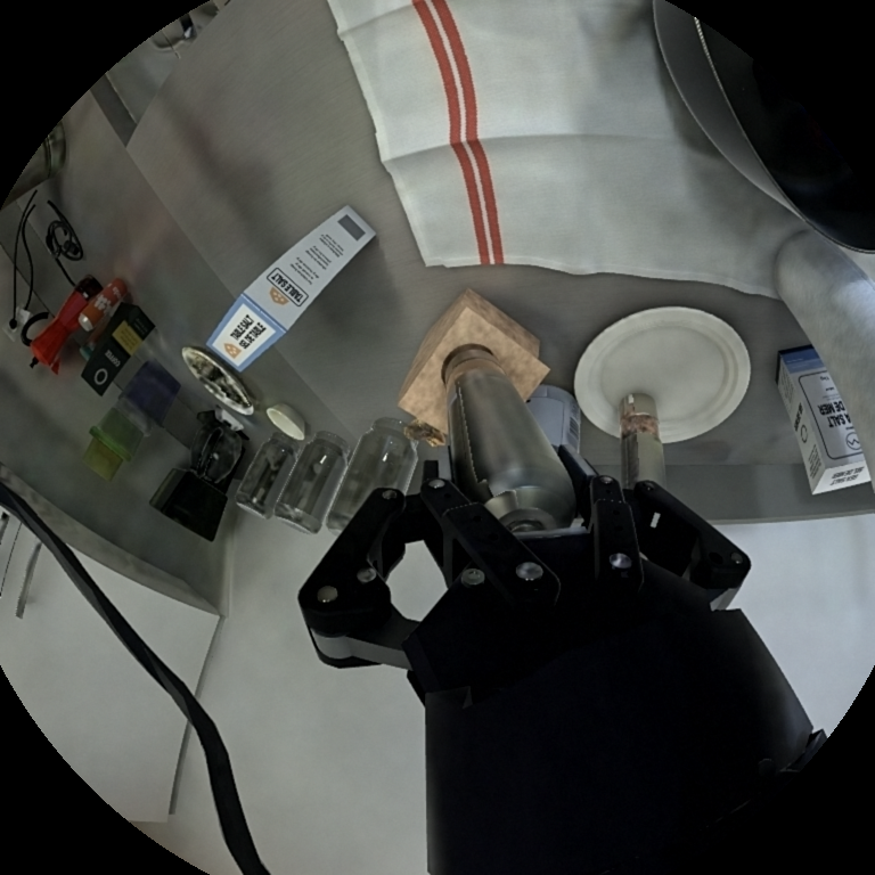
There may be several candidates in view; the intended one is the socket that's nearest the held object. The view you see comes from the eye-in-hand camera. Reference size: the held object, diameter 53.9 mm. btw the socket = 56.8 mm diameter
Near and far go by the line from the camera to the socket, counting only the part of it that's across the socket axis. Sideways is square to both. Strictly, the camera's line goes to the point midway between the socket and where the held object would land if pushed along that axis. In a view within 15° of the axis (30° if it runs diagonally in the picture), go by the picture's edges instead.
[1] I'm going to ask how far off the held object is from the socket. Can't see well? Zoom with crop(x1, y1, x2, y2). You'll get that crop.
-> crop(380, 320, 560, 500)
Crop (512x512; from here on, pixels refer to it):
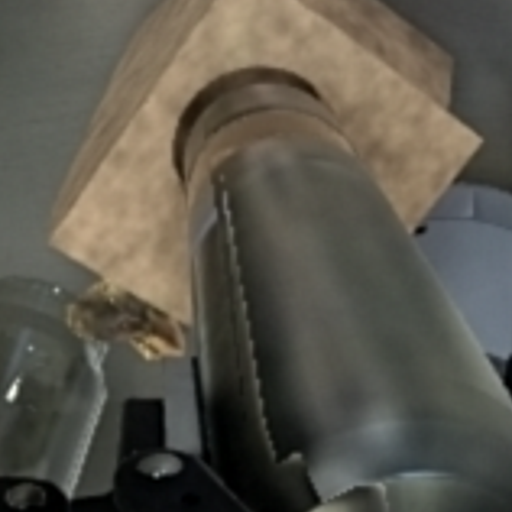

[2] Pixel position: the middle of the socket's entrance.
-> (258, 151)

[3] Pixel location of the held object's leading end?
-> (265, 162)

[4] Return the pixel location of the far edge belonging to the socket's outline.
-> (300, 218)

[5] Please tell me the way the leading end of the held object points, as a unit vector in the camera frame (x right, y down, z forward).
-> [0.00, -0.45, 0.89]

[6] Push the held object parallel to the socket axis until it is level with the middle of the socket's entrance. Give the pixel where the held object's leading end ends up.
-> (264, 160)

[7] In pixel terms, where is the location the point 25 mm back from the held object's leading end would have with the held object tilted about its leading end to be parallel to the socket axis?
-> (279, 184)

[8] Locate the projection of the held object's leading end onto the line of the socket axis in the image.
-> (259, 152)

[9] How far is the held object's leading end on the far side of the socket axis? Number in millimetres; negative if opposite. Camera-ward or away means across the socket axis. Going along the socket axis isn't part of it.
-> 4

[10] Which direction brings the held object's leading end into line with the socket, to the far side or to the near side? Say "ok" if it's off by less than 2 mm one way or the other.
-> Near side

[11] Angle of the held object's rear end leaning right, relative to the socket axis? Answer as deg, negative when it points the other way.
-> -4.1

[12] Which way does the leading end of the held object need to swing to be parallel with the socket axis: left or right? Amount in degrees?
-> Left, 4.1°
